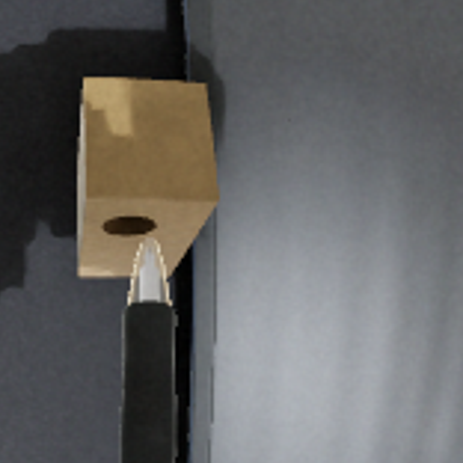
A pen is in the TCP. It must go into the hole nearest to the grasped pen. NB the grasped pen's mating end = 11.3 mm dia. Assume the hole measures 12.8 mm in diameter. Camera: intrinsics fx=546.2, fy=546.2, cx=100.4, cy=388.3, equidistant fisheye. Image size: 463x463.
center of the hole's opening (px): (129,226)
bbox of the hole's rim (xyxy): [101, 215, 156, 236]
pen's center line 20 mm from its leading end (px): (149,322)
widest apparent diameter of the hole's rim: 55 px
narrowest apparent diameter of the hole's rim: 20 px
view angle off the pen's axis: 60 deg
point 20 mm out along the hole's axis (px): (132,308)
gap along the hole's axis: 5 mm
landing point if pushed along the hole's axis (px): (148,221)

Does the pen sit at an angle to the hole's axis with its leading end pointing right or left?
right

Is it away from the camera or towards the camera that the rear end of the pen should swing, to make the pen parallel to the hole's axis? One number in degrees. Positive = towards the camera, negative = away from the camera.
-10
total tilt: 10 deg
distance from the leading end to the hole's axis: 5 mm
